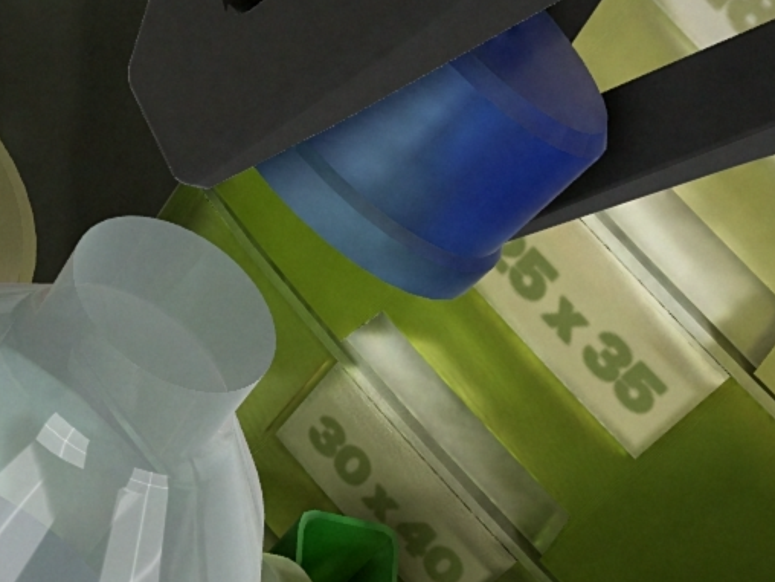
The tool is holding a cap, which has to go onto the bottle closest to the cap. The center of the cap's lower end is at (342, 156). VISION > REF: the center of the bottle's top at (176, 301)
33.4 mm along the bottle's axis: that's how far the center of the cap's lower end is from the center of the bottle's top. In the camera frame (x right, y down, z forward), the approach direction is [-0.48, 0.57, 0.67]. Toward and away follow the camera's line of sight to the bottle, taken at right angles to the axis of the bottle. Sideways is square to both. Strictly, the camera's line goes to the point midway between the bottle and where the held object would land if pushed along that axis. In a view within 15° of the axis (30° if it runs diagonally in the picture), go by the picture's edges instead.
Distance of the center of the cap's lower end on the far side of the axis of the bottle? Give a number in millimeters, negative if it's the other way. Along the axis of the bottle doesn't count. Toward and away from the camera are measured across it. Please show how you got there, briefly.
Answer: Lower end at (342, 156), bottle at (176, 301)
Gap along the axis ≈ 33.4 mm
Pushed straight on, it lands at (186, 368)
Its miss has a component of 48.4 px nearer to the camera
Scale that way ≈ 5.68 px/mm
Offset = 48.4 / 5.68 = 8.5 mm
Final answer: -8.5
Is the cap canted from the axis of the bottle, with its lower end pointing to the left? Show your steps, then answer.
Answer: Lower end at (342, 156)
10 mm back along its center line: (413, 84)
If it were straight, that would be at (398, 80)
The difference has a component of 14.7 px to the right
At about 10.78 px/mm, that's 14.7 / 10.78 = 1.4 mm
Its rear end leans asin(1.4 / 10) = 8° that way, so its lower end points to the left
Final answer: yes
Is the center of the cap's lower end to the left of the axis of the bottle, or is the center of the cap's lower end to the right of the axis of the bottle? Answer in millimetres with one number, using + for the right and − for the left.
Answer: +5.3
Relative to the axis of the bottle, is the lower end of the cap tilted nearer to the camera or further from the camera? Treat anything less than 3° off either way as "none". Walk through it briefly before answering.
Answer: If it were straight, the cap would be seen about 59° from end-on
It's seen about 69° from end-on
Its rear end leans 69 - 59 = 10° further from the camera, so its lower end points nearer to the camera
Final answer: nearer
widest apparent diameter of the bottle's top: 228 px
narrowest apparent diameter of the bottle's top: 143 px
